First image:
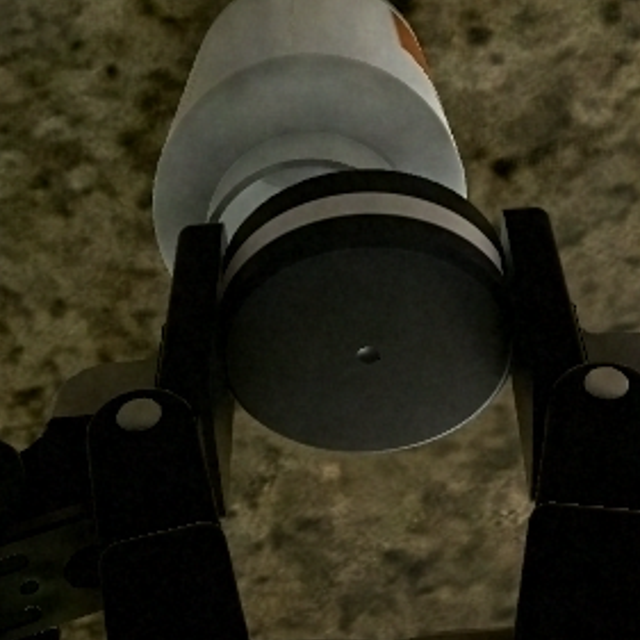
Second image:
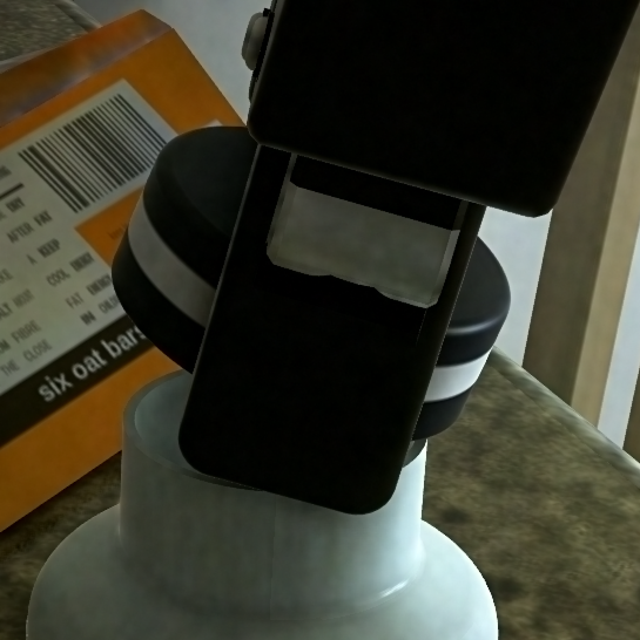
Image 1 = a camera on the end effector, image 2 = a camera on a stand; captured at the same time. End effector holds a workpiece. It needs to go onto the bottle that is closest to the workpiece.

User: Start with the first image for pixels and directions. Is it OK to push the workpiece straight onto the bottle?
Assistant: Not yet. Swing the workpiece's back end 19.0° toward the viewer, pivoting on its leading end. Shift the workpiece 7 mm to the left. Then push it straight on.
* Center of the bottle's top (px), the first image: [310, 263]
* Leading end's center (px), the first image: [364, 280]
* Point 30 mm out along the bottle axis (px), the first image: [310, 356]
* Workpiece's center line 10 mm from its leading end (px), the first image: [366, 331]
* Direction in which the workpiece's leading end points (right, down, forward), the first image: [-0.04, -0.58, 0.82]
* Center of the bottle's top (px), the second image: [276, 422]
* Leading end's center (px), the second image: [288, 336]
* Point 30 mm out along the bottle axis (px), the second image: [291, 153]
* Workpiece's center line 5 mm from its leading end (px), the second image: [306, 296]
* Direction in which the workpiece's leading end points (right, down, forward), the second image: [-0.42, 0.81, 0.41]
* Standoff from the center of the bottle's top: 7 mm
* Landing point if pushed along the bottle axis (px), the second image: [285, 393]
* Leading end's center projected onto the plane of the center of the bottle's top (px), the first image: [362, 262]
